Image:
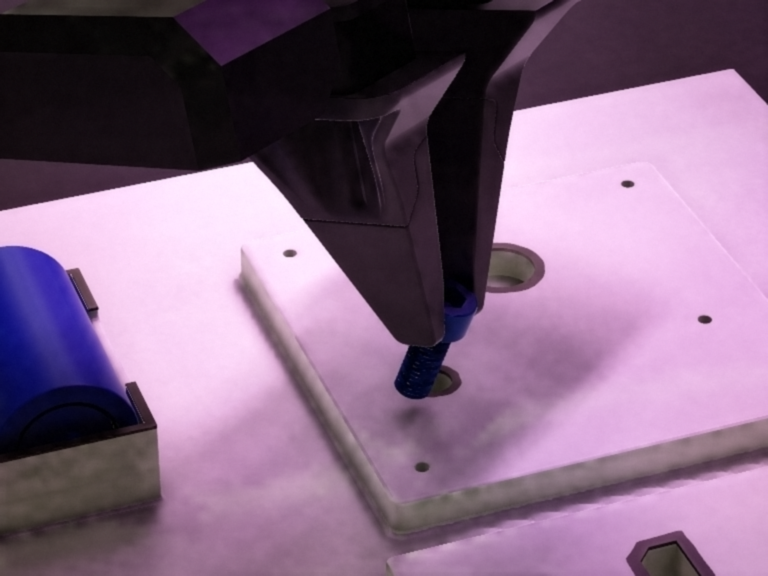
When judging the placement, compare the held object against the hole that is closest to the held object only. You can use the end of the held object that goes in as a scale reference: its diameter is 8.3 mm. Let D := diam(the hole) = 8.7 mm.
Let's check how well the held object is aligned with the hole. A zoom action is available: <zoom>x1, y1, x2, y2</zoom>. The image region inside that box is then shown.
<zoom>310, 240, 540, 470</zoom>
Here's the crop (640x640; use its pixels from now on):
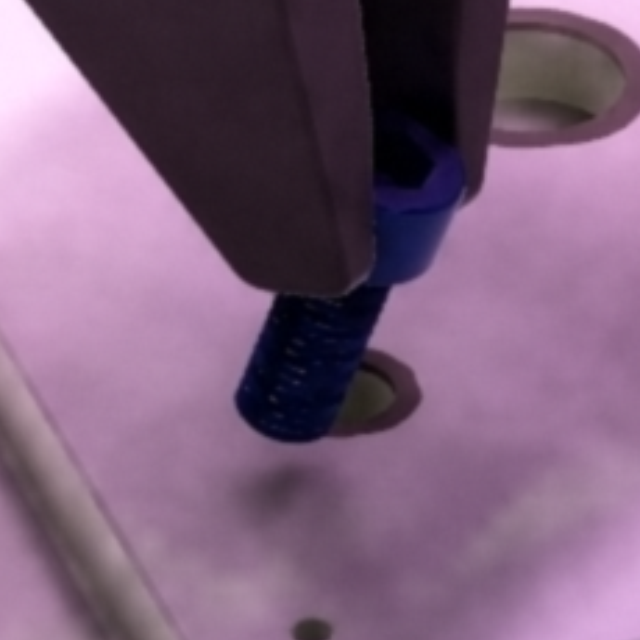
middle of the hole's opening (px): (341,390)
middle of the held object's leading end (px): (283,411)
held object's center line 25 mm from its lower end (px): (377,187)
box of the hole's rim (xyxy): [288, 359, 395, 422]
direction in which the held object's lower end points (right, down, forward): [-0.29, 0.73, 0.62]
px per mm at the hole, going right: 12.2
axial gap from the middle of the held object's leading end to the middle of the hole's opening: 4.6 mm
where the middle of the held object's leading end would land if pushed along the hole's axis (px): (283,456)
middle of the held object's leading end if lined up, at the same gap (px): (342,345)
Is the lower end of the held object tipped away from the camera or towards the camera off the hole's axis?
away
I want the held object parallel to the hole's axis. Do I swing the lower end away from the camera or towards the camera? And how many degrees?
towards, 6 degrees
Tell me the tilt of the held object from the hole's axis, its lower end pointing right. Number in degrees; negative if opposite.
-17
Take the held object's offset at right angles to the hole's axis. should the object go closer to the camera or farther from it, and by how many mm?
farther from the camera, 9.1 mm
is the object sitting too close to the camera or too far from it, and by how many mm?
too close to the camera, 9.1 mm
